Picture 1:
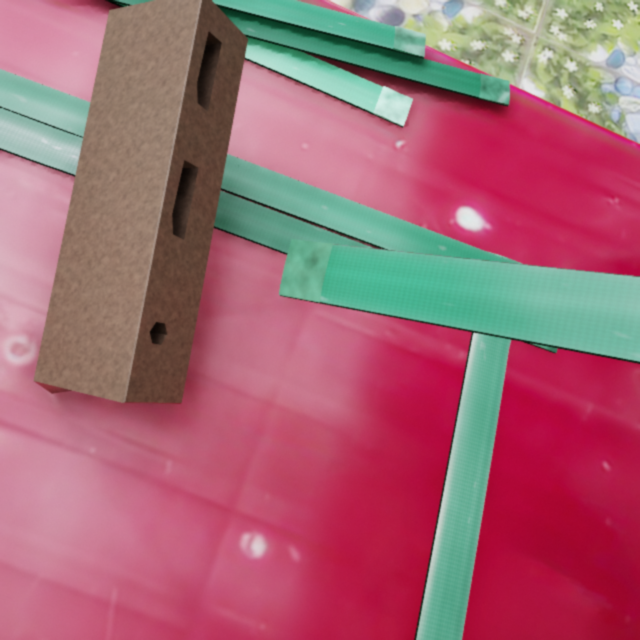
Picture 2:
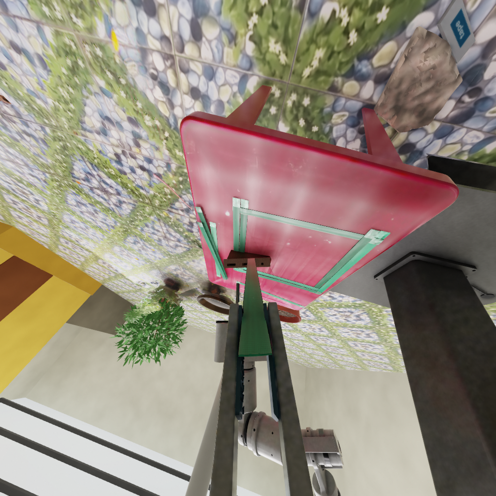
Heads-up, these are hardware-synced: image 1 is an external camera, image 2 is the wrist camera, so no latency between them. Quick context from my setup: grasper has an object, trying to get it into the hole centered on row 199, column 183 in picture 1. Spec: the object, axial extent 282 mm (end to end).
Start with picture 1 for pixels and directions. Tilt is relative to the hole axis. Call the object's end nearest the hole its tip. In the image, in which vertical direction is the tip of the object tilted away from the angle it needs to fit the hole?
Up

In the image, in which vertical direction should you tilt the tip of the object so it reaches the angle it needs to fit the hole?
Down

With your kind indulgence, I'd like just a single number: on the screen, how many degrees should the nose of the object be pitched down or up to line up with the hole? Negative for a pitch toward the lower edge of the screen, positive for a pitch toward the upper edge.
-2.5°

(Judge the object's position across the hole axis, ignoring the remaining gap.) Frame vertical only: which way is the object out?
Toward the bottom

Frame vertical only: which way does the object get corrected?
Toward the top

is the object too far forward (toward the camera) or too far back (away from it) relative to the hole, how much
too far back, 10 mm

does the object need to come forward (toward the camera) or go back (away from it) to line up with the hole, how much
forward, 10 mm

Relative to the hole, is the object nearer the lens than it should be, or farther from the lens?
Farther

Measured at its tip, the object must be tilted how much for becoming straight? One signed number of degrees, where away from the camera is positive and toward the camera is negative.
-9.2°

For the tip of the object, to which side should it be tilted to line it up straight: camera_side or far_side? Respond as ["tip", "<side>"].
["tip", "camera_side"]
